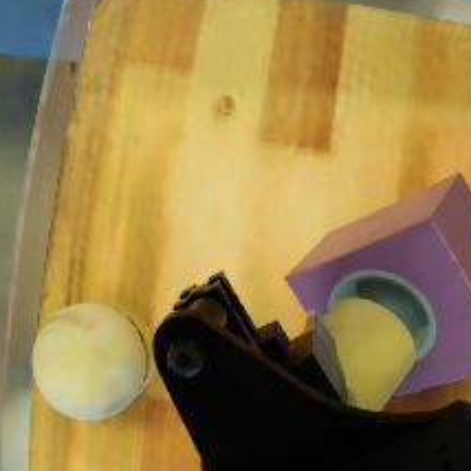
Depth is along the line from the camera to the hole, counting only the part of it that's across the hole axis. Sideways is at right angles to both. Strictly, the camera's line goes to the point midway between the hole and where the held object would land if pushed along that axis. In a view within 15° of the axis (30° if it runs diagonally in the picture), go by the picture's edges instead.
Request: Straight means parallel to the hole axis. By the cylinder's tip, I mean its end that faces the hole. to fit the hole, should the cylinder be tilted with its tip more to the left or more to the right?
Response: left
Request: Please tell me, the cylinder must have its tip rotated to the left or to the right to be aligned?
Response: To the left.
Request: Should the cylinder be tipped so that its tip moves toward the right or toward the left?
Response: Its tip should move toward the left.
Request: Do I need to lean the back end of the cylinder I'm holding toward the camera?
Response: Yes.
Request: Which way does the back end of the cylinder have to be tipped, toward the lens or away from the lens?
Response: Toward the lens
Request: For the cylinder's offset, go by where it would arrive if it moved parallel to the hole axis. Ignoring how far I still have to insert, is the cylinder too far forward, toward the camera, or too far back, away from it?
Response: It's too far back.
